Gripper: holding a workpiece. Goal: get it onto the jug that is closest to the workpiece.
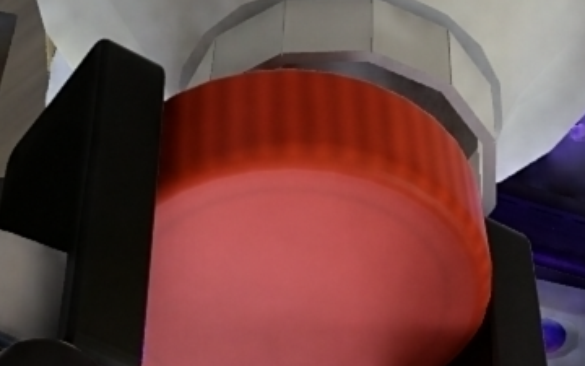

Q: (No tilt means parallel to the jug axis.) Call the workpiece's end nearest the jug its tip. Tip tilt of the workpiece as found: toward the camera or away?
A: As found, the tip is tilted 2.3° toward the camera.
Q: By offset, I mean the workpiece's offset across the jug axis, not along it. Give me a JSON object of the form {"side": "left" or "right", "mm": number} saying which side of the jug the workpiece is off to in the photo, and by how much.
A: {"side": "left", "mm": 5}
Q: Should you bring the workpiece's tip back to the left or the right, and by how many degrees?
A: The right, 4.4°
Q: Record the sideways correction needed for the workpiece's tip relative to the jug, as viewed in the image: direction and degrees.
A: Right, 4.4°
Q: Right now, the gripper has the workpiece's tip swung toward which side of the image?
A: Left
